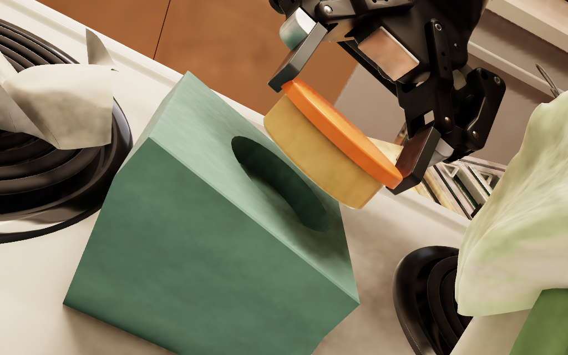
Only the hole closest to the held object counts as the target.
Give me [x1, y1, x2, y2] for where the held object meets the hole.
[190, 90, 400, 300]
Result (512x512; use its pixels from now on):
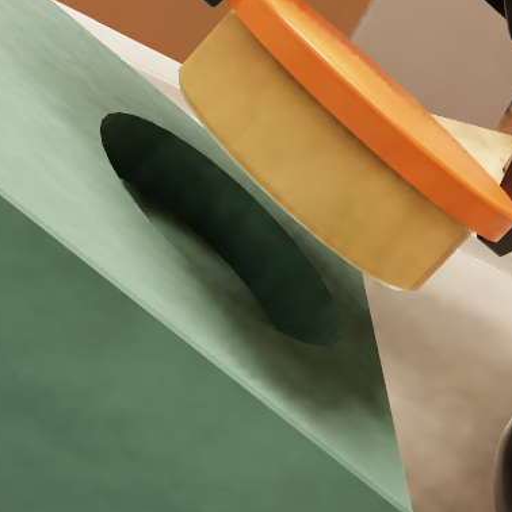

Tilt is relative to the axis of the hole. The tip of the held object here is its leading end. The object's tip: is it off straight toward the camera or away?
Toward, by 4.3°.

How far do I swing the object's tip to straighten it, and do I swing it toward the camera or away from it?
4.3°, away from the camera

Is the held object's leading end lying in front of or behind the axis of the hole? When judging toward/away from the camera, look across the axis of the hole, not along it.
in front

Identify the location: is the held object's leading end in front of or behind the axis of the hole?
in front

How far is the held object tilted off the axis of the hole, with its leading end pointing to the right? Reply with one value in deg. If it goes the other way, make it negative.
1.3

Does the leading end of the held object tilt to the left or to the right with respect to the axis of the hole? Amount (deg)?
1.3 deg right

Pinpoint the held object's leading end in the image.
(294, 183)

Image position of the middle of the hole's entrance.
(223, 226)

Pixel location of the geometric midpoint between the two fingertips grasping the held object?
(353, 139)

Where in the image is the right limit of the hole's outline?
(340, 338)

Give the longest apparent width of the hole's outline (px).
323

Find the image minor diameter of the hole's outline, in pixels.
91

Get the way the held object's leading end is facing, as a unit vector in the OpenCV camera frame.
[-0.66, 0.72, 0.20]

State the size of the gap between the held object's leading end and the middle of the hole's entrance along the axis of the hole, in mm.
20.2

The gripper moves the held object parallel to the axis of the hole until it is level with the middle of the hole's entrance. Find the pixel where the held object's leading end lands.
(230, 248)
